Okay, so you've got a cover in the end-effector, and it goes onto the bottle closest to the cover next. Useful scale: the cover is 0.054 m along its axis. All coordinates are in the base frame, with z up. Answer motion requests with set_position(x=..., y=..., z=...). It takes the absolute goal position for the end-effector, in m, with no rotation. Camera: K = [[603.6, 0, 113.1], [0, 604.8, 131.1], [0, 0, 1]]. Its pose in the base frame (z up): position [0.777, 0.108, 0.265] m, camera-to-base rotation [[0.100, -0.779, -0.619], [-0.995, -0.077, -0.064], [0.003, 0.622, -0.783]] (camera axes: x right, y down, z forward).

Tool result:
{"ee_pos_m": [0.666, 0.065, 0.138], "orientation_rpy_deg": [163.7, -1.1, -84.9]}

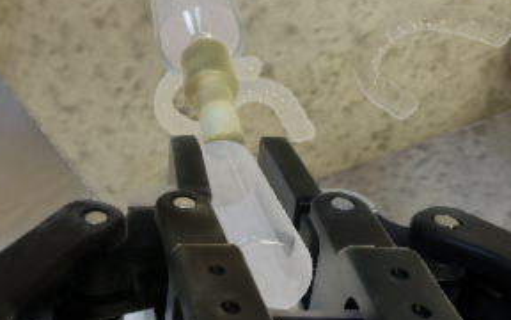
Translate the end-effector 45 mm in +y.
set_position(x=0.666, y=0.110, z=0.138)
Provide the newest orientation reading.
[163.7, -1.1, -84.9]
